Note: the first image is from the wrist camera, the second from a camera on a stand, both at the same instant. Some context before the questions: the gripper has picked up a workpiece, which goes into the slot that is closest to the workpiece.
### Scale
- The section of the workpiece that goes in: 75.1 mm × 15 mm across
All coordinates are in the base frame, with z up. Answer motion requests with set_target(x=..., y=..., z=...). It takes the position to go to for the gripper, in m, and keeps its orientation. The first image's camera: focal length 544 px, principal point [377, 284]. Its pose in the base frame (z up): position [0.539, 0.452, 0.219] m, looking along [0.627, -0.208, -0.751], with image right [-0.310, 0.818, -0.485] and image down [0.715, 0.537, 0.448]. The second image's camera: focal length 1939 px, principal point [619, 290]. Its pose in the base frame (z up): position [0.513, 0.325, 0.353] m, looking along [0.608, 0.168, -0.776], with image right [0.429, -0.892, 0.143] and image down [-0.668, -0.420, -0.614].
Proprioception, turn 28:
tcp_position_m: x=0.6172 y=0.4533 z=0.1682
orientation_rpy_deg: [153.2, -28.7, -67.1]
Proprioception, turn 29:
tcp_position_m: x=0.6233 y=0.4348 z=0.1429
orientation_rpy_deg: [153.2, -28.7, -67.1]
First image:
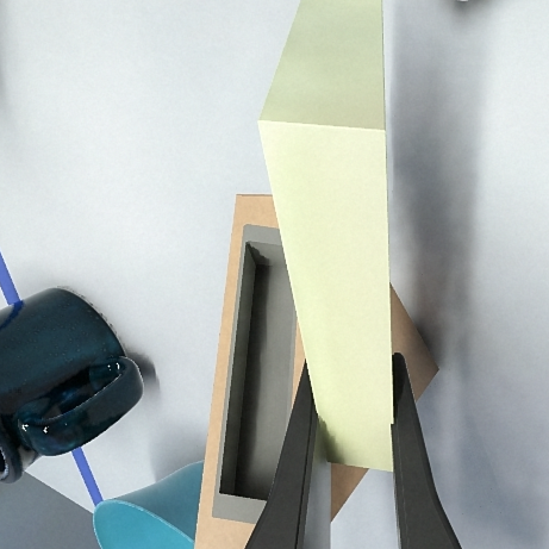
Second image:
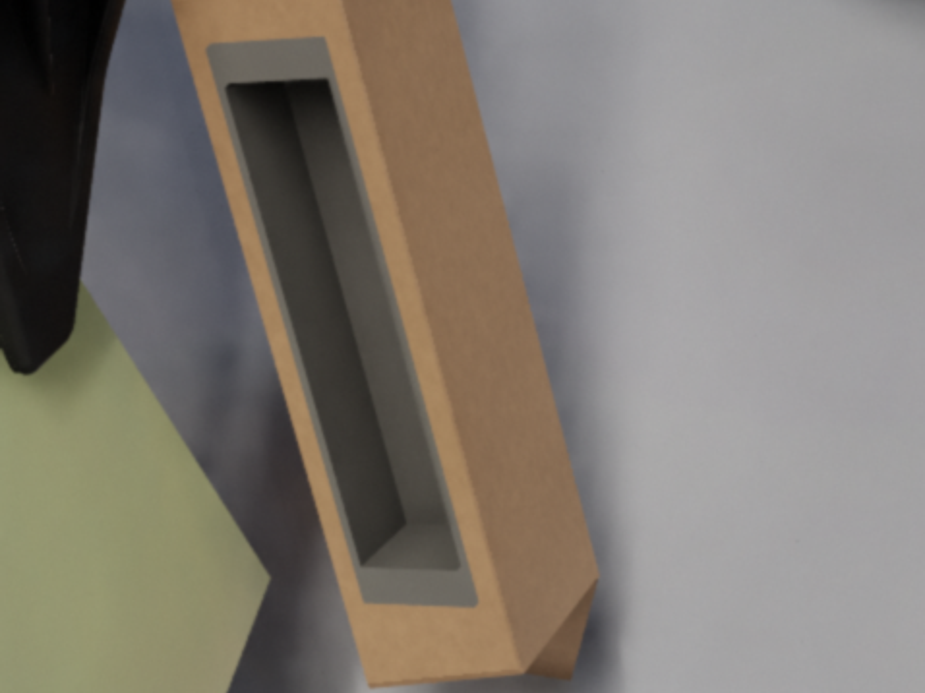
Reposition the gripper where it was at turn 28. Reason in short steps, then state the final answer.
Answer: Now at x=0.6233 y=0.4348 z=0.1429
Move by x=-0.0061 y=0.0185 z=0.0253
x: 0.6233 - 0.0061 = 0.6172
y: 0.4348 + 0.0185 = 0.4533
z: 0.1429 + 0.0253 = 0.1682
Final answer: set_target(x=0.6172, y=0.4533, z=0.1682)
